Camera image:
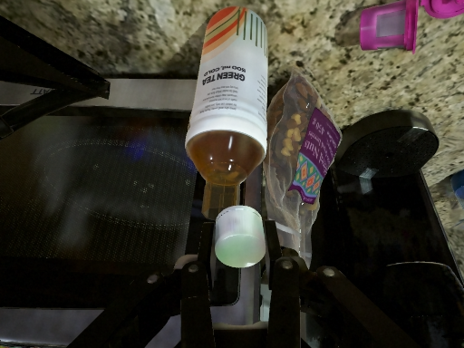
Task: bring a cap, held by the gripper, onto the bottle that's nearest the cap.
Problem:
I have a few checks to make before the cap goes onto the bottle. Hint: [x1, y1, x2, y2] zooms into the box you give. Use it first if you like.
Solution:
[170, 170, 310, 310]
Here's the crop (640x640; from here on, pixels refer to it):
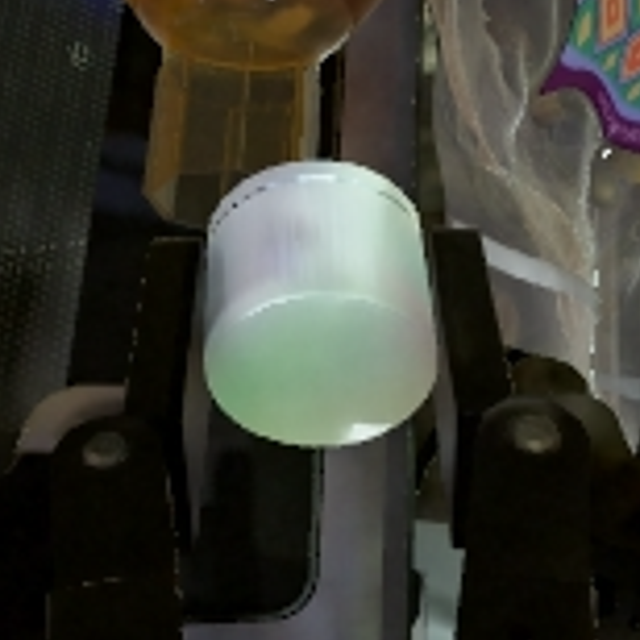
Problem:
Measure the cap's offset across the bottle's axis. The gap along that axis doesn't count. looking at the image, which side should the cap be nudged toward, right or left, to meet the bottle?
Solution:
left
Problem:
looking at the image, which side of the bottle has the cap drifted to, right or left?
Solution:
right
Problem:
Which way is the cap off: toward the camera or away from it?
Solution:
Toward the camera, 10 mm.
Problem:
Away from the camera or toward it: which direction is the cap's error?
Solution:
Toward the camera.
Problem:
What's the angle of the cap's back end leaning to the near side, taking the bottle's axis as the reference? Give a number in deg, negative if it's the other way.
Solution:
21.6
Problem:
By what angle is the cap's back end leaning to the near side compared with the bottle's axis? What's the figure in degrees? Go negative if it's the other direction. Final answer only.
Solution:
21.6
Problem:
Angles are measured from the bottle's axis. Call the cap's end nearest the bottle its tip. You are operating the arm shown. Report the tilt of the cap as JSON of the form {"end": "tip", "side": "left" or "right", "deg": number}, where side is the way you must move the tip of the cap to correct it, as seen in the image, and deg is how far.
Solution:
{"end": "tip", "side": "right", "deg": 1.9}
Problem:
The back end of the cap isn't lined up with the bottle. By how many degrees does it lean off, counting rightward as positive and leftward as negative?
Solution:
+1.9°
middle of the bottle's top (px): [229, 202]
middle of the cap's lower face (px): [313, 239]
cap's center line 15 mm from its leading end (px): [314, 322]
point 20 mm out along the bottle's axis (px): [217, 331]
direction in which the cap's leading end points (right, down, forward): [0.01, -0.60, 0.80]
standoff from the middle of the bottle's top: 9 mm
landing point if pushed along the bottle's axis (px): [316, 181]
